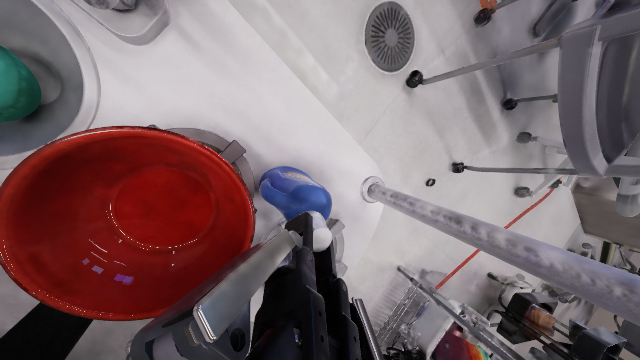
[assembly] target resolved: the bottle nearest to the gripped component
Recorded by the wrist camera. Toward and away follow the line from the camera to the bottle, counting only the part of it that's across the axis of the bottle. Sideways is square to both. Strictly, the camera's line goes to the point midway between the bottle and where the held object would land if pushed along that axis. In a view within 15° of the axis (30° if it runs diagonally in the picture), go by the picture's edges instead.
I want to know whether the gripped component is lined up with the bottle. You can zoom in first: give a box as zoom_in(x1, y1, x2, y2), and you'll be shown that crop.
zoom_in(260, 170, 360, 270)
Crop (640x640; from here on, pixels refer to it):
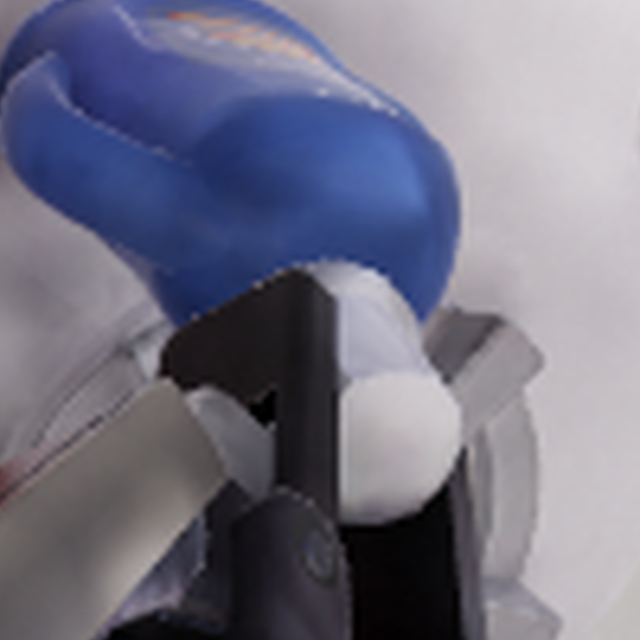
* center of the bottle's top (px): x=347, y=274
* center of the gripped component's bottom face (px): x=315, y=354
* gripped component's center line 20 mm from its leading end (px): x=374, y=433
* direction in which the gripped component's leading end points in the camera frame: [-0.38, -0.25, 0.89]
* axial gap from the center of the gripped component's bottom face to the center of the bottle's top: 1.4 cm
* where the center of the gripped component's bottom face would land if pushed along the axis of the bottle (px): x=280, y=310
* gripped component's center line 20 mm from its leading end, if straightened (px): x=374, y=428
